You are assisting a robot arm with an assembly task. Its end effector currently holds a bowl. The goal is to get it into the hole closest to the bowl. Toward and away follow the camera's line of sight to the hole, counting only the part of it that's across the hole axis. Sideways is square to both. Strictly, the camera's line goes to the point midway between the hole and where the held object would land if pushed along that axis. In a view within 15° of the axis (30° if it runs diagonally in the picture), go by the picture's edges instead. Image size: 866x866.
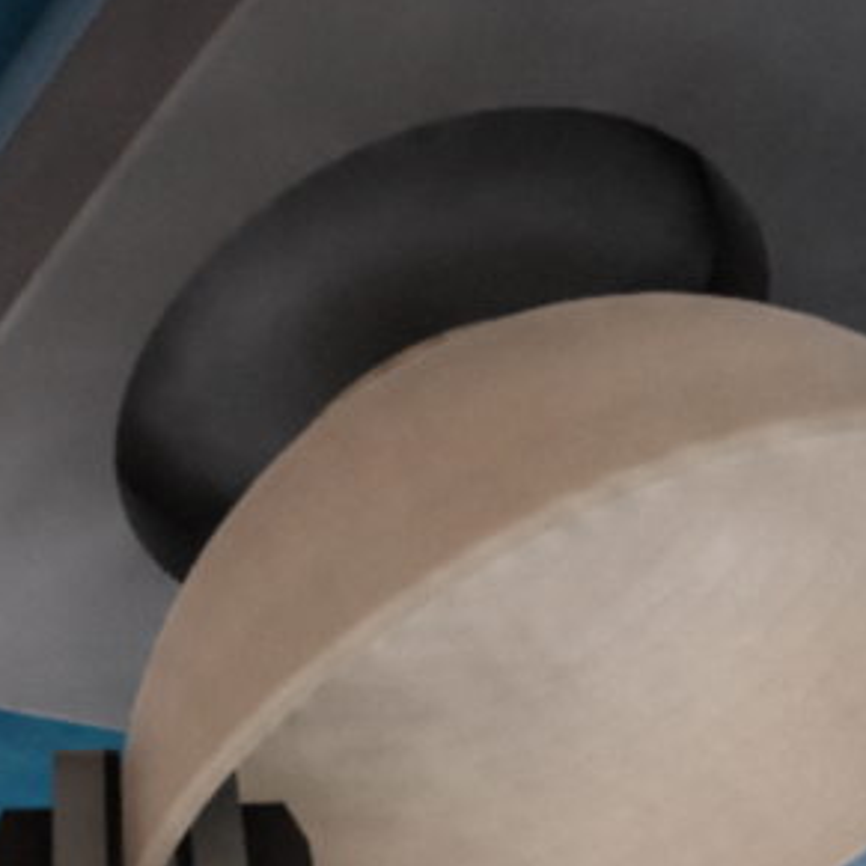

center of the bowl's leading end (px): (469, 477)
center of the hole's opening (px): (462, 397)
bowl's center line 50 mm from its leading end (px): (644, 789)
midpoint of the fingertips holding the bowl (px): (143, 852)
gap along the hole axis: 1.0 mm
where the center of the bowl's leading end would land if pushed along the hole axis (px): (466, 472)
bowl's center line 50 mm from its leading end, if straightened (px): (638, 793)

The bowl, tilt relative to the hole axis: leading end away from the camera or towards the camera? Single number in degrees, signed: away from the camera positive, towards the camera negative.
0

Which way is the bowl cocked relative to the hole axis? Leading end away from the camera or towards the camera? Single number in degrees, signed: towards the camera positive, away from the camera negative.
0

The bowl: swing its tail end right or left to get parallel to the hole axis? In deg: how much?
left, 1 degree

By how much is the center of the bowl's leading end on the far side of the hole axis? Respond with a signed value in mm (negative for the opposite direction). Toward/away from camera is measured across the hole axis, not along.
13.6

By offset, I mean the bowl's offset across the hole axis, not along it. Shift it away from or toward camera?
Toward
